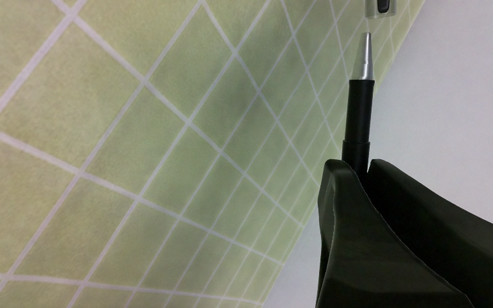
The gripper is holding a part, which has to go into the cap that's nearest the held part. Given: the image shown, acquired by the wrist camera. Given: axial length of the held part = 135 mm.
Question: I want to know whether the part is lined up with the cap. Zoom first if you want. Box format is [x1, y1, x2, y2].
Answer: [290, 0, 410, 120]
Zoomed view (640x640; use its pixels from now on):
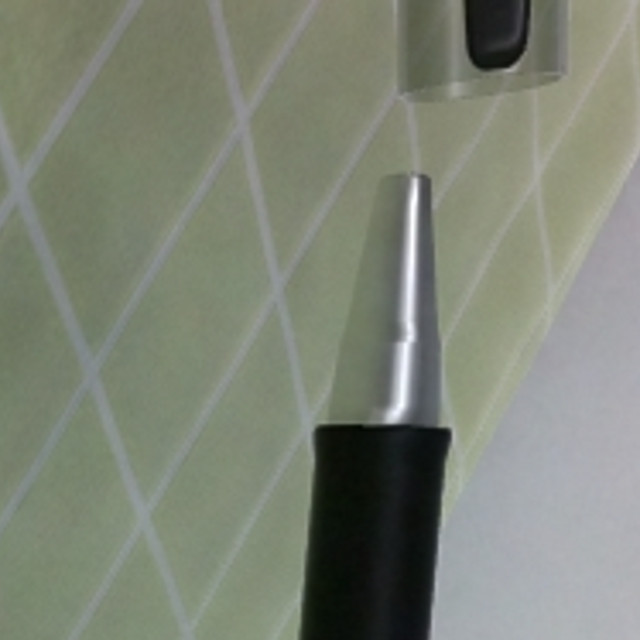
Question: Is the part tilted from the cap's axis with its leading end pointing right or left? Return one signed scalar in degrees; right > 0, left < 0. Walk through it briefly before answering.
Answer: Leading end at (404, 175)
20 mm back along its center line: (375, 499)
If it were straight, that would be at (406, 497)
The difference has a component of 30.2 px left
At about 16.25 px/mm, that's 30.2 / 16.25 = 1.9 mm
Its tail end leans asin(1.9 / 20) = 5° that way, so its leading end points right
Answer: 5
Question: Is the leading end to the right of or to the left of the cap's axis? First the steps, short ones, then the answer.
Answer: Leading end at (404, 175), cap at (481, 87)
Gap along the axis ≈ 4.6 mm
Pushed straight in, it lands at (404, 98)
Its miss has a component of 77.9 px left
Scale that way ≈ 17.42 px/mm
Offset = 77.9 / 17.42 = 4.5 mm
Answer: Left
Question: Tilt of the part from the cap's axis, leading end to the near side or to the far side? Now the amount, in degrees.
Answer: Far side, 3°
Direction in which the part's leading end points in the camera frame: [0.02, -0.98, -0.20]
